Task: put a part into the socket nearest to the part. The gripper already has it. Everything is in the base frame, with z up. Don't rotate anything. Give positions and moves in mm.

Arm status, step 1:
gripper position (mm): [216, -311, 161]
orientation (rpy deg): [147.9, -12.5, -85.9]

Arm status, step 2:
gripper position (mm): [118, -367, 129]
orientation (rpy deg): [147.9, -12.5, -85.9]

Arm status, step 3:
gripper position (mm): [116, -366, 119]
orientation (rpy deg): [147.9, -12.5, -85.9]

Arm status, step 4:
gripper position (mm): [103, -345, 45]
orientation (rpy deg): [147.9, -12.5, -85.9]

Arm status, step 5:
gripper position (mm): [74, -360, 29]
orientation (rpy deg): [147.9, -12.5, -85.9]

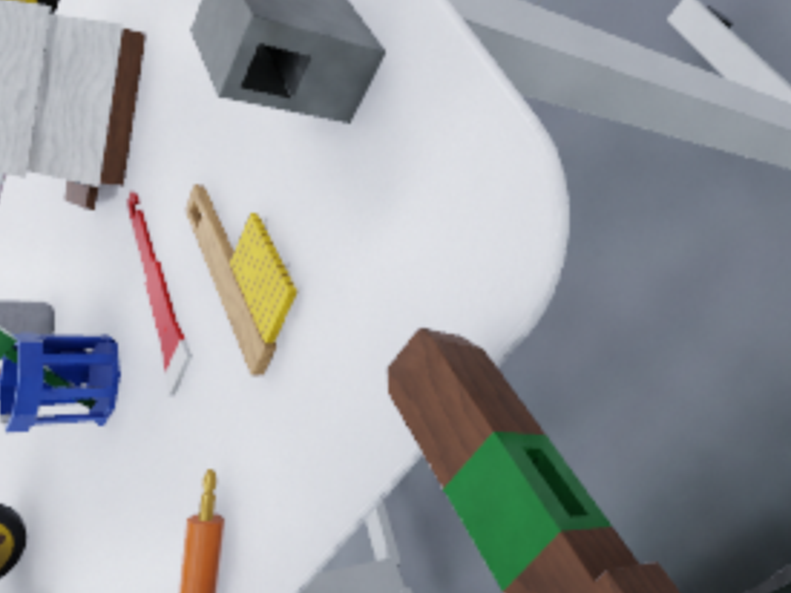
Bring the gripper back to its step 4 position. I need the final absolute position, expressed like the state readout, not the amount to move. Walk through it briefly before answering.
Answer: Now at [74, -360, 29]
Move by [29, 15, 16]
x: 74 + 29 = 103
y: -360 + 15 = -345
z: 29 + 16 = 45
Final answer: [103, -345, 45]
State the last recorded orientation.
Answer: [147.9, -12.5, -85.9]
